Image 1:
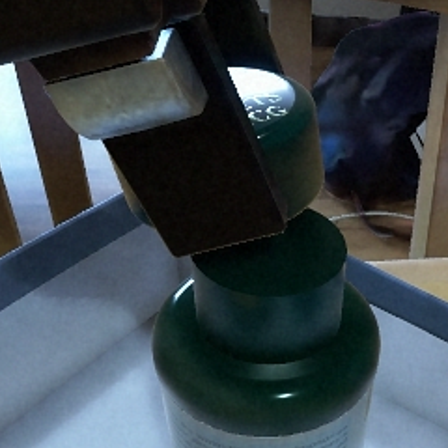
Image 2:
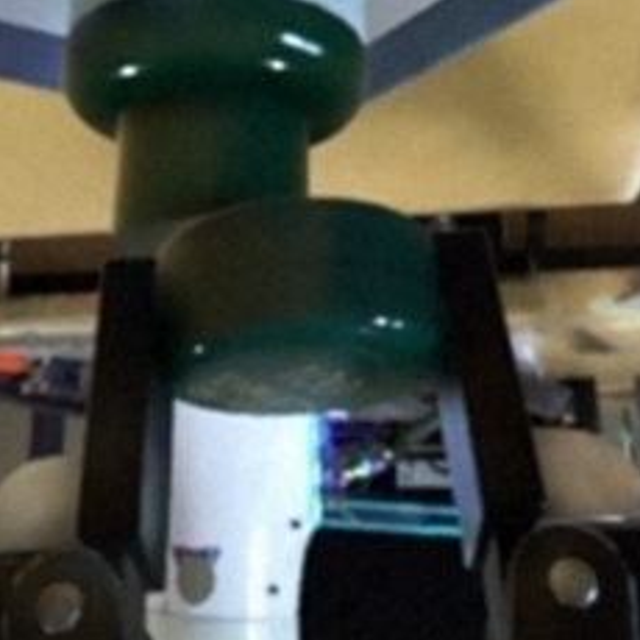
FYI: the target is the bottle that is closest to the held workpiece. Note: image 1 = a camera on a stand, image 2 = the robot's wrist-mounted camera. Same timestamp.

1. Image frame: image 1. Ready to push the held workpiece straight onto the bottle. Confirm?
No. Swing the held workpiece's tail end 10 deg to the right and 5 deg nearer to the camera, pivoting on its leading end. Shift the held workpiece 7.6 mm to the right and 14.0 mm nearer to the camera. Then push it straight on.
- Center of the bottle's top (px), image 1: (270, 244)
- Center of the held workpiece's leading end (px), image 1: (229, 186)
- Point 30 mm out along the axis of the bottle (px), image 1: (269, 108)
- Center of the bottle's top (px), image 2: (210, 244)
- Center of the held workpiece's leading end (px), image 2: (294, 256)
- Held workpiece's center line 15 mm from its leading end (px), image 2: (302, 360)
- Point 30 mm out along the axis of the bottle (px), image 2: (204, 452)
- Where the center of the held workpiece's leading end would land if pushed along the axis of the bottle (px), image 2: (294, 229)
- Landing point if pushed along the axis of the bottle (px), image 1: (230, 202)
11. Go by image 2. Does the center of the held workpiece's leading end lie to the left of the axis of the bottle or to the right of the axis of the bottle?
Right
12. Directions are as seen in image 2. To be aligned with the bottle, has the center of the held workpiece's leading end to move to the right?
No
